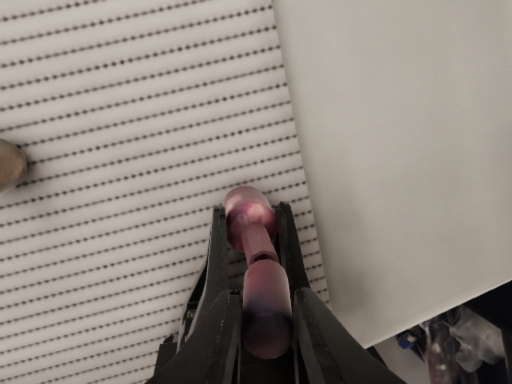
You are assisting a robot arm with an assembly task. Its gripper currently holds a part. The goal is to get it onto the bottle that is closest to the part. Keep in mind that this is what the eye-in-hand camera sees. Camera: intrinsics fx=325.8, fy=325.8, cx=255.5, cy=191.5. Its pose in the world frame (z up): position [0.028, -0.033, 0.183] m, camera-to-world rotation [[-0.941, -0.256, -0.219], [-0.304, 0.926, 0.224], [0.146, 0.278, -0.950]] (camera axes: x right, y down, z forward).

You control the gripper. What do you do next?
Swing the part's tail end 7° right and 8° to the far side, pivoting on its leading end. Shift the part 1 mm right and 2 mm to the near side. Then guide it straight on.
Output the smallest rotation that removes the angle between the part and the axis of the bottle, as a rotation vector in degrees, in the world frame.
[-3, -10, 0]
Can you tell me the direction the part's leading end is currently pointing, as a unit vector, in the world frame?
[-0.18, 0.04, -0.98]
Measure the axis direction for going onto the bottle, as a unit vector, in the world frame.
[0.00, 0.00, -1.00]
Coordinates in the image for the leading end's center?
[265, 279]
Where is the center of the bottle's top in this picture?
[264, 264]
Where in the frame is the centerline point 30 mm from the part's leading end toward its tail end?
[267, 328]
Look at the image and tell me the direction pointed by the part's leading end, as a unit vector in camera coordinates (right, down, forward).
[0.01, -0.19, 0.98]
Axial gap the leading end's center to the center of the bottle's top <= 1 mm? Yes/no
No
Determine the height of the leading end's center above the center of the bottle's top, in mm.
6 mm
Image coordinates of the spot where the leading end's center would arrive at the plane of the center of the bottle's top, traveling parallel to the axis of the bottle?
[262, 270]
